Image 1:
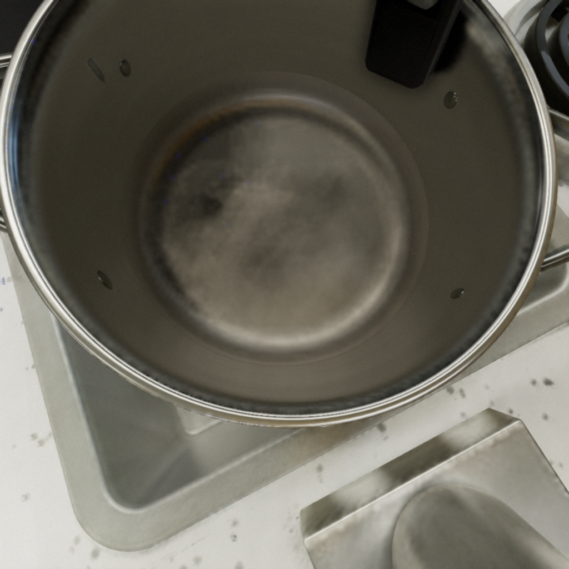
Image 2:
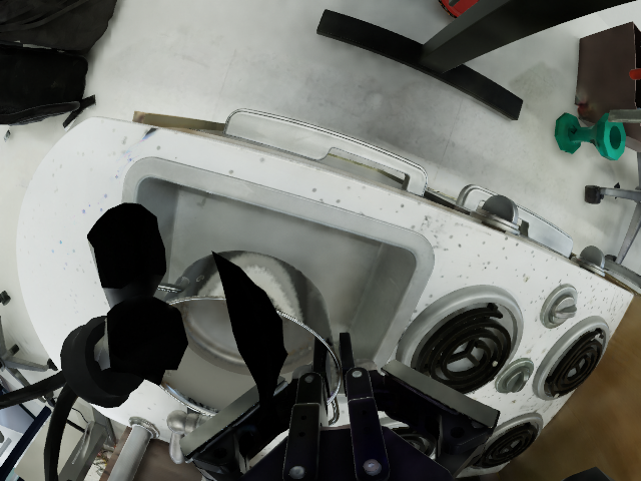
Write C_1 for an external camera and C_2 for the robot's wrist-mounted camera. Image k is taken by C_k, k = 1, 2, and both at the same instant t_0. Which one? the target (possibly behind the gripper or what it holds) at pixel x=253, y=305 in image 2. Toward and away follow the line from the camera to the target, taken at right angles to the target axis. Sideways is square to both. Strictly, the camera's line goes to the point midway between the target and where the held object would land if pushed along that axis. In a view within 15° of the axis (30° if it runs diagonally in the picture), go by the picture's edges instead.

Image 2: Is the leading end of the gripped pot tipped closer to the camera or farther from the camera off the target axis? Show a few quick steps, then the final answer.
If it were straight, the gripped pot would be seen about 35° from end-on
It's seen about 43° from end-on
Its tail end leans 43 - 35 = 8° farther from the camera, so its leading end points closer to the camera
So: closer
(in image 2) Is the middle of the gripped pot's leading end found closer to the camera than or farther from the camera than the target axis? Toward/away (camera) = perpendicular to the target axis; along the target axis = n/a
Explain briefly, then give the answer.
Image 2: leading end at (250,313), target at (253,305)
Image 1: leading end at (280,222), target at (283,237)
Let g be the gap along the axis, d the offset away from image 2's camera, and s the offset to the right in image 2
s ≈ -0.5 mm
In image 2 it looks 6.6 mm out along the axis: 0.54 g + 0.84 d = 6.6
In image 1 it looks 6.6 mm out along the axis: 0.39 g - 0.88 d + 0.26 s = 6.6
Solving: g = 14.3 mm, d = -1.3 mm
So: closer
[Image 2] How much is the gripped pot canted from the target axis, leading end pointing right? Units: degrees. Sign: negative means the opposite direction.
-4
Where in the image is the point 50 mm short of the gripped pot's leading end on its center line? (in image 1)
(293,159)
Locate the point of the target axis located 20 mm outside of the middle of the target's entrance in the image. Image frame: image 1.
(281,218)
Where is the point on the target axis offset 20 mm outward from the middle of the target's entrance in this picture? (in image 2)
(248,318)
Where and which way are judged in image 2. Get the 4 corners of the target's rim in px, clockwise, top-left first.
(138,172), (422,253), (352,397), (131,335)
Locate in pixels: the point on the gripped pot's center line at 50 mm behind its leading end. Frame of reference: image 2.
(238,364)
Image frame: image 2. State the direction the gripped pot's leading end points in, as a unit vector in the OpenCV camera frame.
[-0.02, -0.47, 0.88]
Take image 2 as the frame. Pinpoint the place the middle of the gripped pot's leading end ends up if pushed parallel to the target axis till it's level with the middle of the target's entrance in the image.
(253,303)
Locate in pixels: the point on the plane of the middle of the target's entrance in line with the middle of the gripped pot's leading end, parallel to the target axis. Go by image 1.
(281,235)
